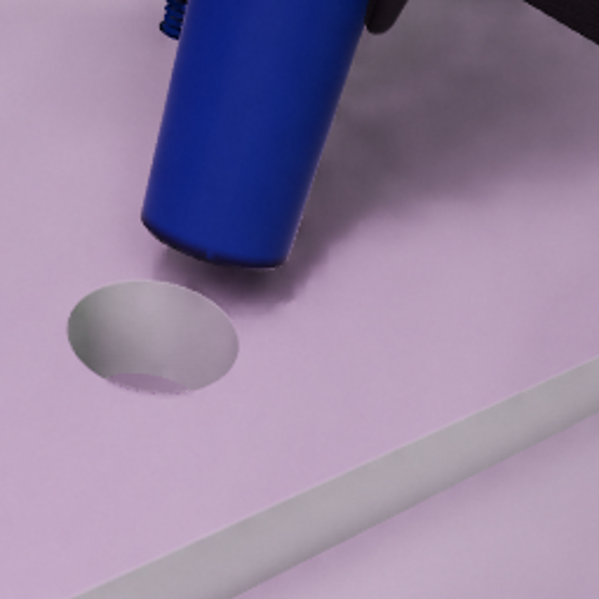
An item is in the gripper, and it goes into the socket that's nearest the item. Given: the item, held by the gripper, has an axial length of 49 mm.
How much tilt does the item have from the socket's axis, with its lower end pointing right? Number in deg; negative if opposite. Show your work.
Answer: Lower end at (213, 240)
20 mm back along its center line: (273, 24)
If it were straight, that would be at (250, 35)
The difference has a component of 22.7 px right
At about 11.54 px/mm, that's 22.7 / 11.54 = 2.0 mm
Its tail end leans asin(2.0 / 20) = 6° that way, so its lower end points left
Answer: -6

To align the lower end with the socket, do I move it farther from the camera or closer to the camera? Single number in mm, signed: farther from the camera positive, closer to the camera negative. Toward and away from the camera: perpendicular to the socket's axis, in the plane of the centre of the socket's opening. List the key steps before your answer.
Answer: Lower end at (213, 240), socket at (154, 332)
Gap along the axis ≈ 6.3 mm
Pushed straight in, it lands at (204, 291)
Its miss has a component of 49.4 px farther from the camera
Scale that way ≈ 6.01 px/mm
Offset = 49.4 / 6.01 = 8.2 mm
Answer: -8.2

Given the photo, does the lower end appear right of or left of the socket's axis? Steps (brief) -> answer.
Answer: Lower end at (213, 240), socket at (154, 332)
Gap along the axis ≈ 6.3 mm
Pushed straight in, it lands at (204, 291)
Its miss has a component of 43.4 px right
Scale that way ≈ 9.62 px/mm
Offset = 43.4 / 9.62 = 4.5 mm
Answer: Right

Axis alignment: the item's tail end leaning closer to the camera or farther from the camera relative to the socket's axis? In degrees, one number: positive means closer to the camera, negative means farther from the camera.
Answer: -16
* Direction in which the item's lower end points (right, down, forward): [-0.27, 0.79, 0.55]
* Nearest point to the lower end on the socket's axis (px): (161, 280)
